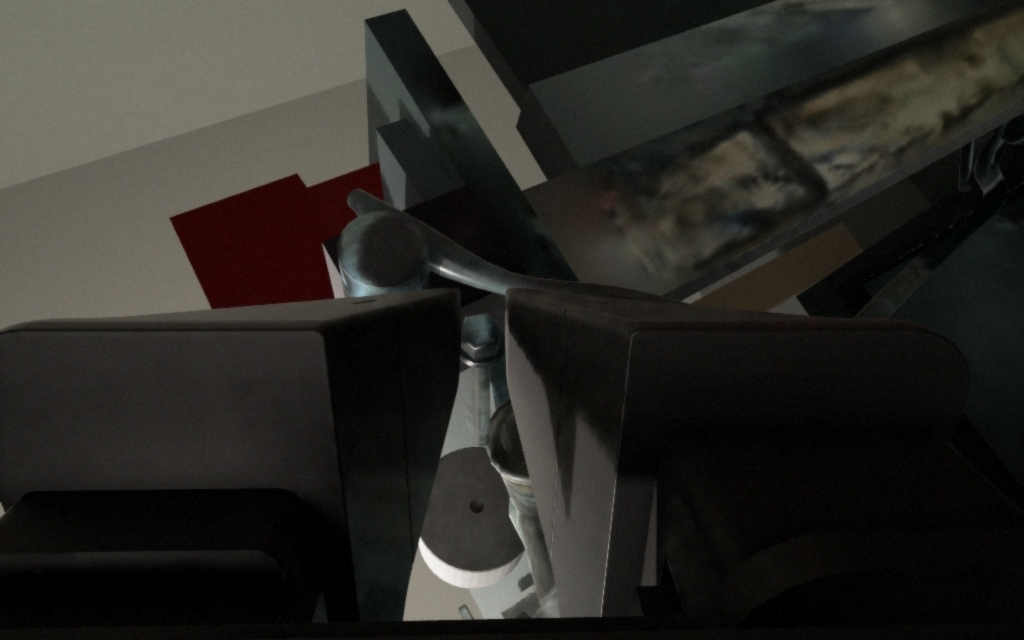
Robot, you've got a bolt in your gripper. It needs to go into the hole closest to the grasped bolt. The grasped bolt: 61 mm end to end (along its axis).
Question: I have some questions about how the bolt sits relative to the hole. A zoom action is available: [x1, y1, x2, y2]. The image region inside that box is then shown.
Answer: [380, 370, 540, 530]
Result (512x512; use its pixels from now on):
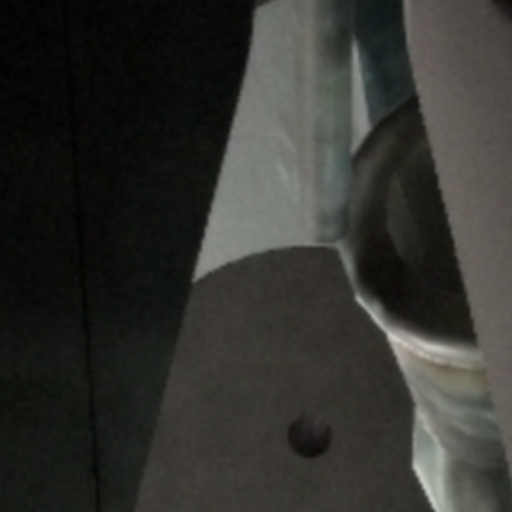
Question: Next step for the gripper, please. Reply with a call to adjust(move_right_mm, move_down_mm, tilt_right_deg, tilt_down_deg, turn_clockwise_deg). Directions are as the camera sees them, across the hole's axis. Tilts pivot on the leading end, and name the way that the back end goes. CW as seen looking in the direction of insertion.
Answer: adjust(1.7, -0.3, 3, 0, 0)
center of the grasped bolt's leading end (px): (325, 222)
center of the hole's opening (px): (309, 436)
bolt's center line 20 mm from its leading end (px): (324, 131)
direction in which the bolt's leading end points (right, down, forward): [-0.04, 0.52, 0.86]
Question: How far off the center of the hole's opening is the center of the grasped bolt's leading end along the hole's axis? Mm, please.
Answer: Unclear when looking along the axis: probably 57 to 83 mm. A look from the side would help.
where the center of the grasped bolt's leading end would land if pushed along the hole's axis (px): (294, 438)
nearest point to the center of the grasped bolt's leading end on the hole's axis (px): (345, 220)
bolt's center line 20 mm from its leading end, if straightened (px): (338, 132)
